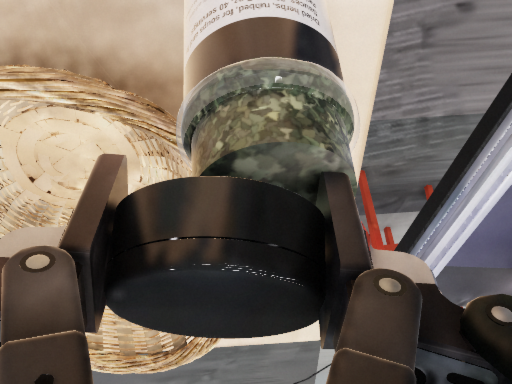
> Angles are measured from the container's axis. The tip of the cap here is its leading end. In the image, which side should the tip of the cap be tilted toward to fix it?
Left
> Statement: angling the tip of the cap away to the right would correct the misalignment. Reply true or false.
false
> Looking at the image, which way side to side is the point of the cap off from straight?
Right
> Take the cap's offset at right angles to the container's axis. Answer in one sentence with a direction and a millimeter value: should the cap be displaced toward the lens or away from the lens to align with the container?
It should be displaced 3.7 mm away from the lens.
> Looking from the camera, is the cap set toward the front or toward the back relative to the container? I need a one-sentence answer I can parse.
It is set toward the front.
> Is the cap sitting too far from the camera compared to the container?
No
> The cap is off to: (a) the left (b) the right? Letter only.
a
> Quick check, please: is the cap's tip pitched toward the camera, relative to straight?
Yes
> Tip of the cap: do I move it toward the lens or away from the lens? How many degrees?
Away from the lens, 8°
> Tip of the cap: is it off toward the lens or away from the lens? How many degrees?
Toward the lens, 8°
